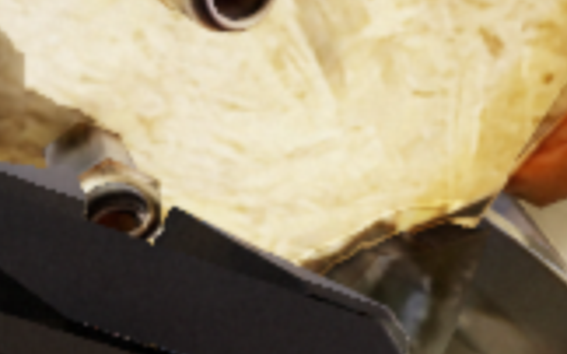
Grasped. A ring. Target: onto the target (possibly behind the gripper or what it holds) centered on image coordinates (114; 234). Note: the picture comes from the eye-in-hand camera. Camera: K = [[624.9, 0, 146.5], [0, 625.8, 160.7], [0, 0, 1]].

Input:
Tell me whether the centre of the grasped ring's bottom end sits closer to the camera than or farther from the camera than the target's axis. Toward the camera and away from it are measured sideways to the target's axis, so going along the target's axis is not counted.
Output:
closer
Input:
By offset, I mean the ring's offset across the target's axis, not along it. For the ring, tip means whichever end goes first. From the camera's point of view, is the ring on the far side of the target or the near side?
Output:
The near side
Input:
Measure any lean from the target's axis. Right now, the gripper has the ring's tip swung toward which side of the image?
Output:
Right
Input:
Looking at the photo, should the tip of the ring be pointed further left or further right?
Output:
It should be pointed further left.
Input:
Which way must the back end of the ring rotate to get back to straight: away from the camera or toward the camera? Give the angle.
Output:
Away from the camera, 6°
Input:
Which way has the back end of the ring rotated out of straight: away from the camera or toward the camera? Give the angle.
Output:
Toward the camera, 6°
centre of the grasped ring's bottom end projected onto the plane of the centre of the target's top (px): x=110, y=198
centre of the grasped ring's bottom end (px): x=113, y=205
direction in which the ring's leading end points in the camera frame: [-0.01, -0.47, 0.88]
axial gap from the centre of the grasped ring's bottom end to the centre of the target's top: 3.8 mm
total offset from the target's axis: 12.2 mm
